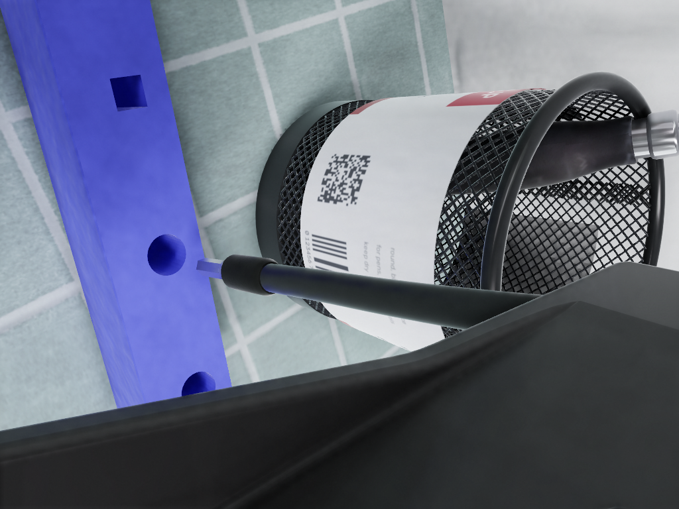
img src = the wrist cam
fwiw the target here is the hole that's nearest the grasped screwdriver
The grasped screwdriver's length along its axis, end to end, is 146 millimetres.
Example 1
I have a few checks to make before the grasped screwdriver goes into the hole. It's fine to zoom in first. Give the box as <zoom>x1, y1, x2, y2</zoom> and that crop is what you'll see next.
<zoom>90, 190, 270, 370</zoom>
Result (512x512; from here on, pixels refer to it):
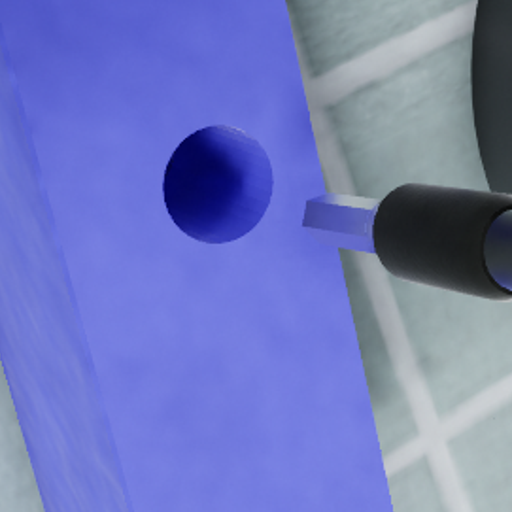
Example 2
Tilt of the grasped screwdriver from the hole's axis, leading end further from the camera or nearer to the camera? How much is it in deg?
Further, 5°
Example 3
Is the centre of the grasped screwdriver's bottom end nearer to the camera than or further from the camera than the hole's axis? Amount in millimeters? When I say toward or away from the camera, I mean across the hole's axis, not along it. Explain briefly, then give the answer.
Leading end at [320, 217], hole at [219, 184]
Gap along the axis ≈ 9.4 mm
Pushed straight in, it lands at [269, 198]
Its miss has a component of 51.4 px further from the camera
Scale that way ≈ 10.06 px/mm
Offset = 51.4 / 10.06 = 5.1 mm
Answer: Further, 5.1 mm
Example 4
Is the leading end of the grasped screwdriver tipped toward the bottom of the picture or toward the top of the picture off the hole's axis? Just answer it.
Down
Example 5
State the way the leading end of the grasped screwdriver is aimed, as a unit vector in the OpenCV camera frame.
[-0.64, -0.05, 0.77]
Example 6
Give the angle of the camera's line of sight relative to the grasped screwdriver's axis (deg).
27°
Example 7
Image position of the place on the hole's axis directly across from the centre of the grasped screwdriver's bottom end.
[268, 204]
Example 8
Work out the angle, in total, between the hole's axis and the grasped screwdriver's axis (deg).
8°
